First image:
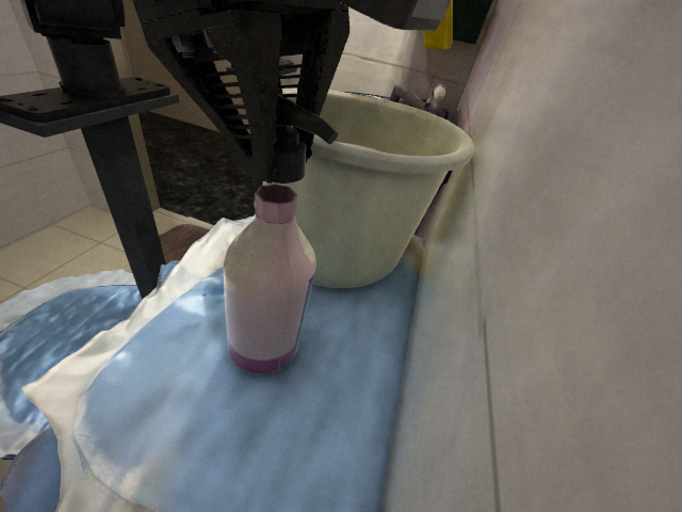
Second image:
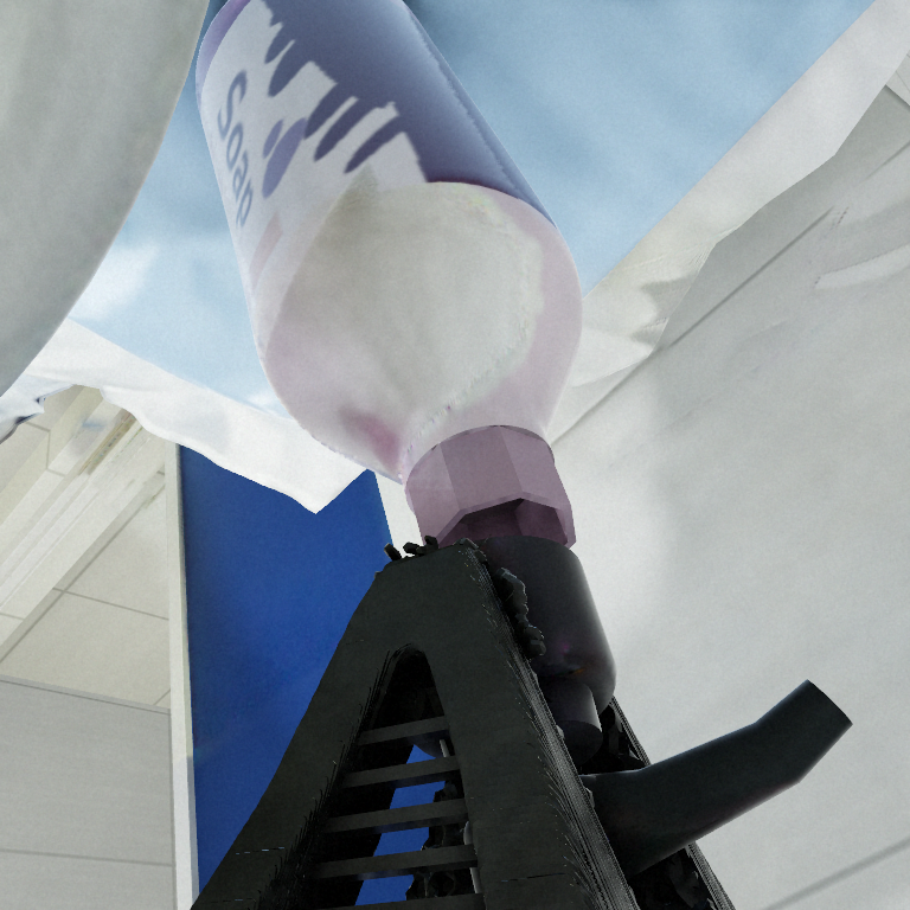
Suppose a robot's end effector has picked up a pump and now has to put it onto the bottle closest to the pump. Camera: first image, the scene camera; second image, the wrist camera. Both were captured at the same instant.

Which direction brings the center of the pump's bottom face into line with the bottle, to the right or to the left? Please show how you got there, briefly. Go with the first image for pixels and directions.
Leading end at (279,171), bottle at (276,193)
Gap along the axis ≈ 11.2 mm
Pushed straight on, it lands at (278,188)
Its miss has a component of 2.0 px to the right
Scale that way ≈ 1.64 px/mm
Offset = 2.0 / 1.64 = 1.2 mm
=> Left
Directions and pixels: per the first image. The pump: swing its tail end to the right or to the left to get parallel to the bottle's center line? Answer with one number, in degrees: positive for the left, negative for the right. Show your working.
Leading end at (279,171)
30 mm back along its center line: (279,120)
If it were straight, that would be at (281,120)
The difference has a component of 2.1 px to the left
At about 1.88 px/mm, that's 2.1 / 1.88 = 1.1 mm
Its tail end leans asin(1.1 / 30) = 2° that way, so its leading end points to the right
=> -2
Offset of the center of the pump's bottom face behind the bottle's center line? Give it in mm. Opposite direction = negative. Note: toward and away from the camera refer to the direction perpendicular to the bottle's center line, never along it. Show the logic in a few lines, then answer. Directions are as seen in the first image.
The first image: leading end at (279,171), bottle at (276,193)
The second image: leading end at (481,599), bottle at (502,545)
Let g be the gap along the axis, d the offset away from the first image's camera, and s the offset to the right in the first image
s ≈ 1.2 mm
In the first image it looks 13.2 mm out along the axis: 0.87 g + 0.49 d = 13.2
In the second image it looks -5.3 mm across the axis (right is positive): -0.86 d + 0.52 s = -5.3
Solving: g = 11.3 mm, d = 6.9 mm
=> 6.9
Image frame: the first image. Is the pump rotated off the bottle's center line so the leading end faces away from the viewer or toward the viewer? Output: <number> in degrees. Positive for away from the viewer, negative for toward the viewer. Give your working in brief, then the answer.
If it were straight, the pump would be seen about 64° from end-on
It's seen about 64° from end-on
Its tail end leans 64 - 64 = 0°
=> 0
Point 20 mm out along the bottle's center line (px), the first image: (277,162)
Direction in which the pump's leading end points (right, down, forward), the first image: [-0.13, 0.75, 0.65]
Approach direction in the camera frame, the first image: [-0.17, 0.76, 0.63]
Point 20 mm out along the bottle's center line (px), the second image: (538,653)
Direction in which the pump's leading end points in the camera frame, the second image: [-0.22, -0.74, 0.63]
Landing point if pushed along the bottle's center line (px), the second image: (464,539)
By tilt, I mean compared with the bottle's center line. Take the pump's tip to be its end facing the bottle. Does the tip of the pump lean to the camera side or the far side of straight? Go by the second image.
It leans to the camera side, by 2°.
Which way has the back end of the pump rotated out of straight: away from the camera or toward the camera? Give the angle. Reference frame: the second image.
Away from the camera, 2°
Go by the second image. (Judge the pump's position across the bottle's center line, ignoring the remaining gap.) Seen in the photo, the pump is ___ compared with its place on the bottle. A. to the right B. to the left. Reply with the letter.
B
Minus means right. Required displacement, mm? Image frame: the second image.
-5.5 mm
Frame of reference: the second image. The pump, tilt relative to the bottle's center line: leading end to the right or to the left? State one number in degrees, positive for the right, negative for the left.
1
